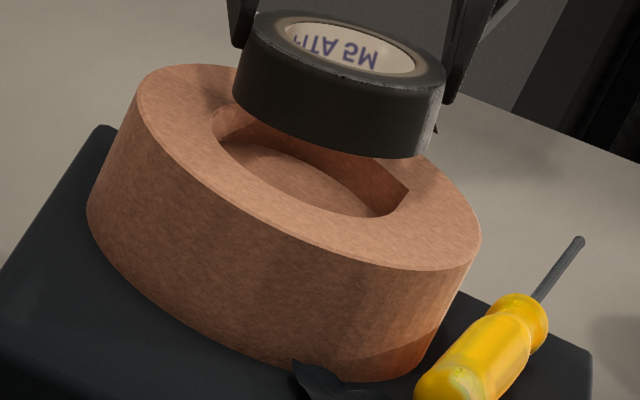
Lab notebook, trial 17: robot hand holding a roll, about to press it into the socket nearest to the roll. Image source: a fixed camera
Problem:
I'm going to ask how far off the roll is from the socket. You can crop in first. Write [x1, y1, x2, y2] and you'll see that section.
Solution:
[140, 0, 530, 390]
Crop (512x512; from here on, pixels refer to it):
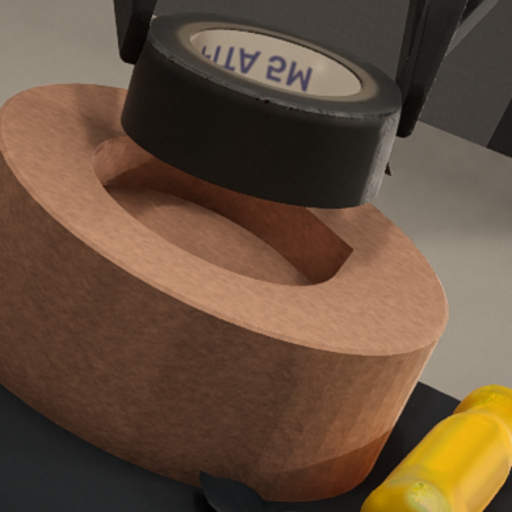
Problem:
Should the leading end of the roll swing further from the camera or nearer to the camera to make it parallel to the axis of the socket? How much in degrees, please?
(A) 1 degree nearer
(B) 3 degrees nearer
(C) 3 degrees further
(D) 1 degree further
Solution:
C
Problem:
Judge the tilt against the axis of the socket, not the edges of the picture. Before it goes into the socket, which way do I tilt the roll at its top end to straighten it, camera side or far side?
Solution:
Camera side
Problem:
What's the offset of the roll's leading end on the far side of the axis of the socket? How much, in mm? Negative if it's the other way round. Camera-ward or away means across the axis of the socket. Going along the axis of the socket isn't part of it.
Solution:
2.8
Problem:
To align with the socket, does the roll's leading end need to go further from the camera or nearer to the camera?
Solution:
Nearer
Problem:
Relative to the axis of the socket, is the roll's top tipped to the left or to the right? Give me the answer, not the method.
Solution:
Left
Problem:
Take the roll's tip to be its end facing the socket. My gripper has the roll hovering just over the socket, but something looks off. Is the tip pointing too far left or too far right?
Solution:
Too far right.
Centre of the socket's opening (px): (226, 211)
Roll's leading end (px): (259, 154)
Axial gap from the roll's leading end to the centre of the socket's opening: 11.7 mm
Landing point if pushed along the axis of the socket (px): (232, 208)
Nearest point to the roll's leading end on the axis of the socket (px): (252, 157)
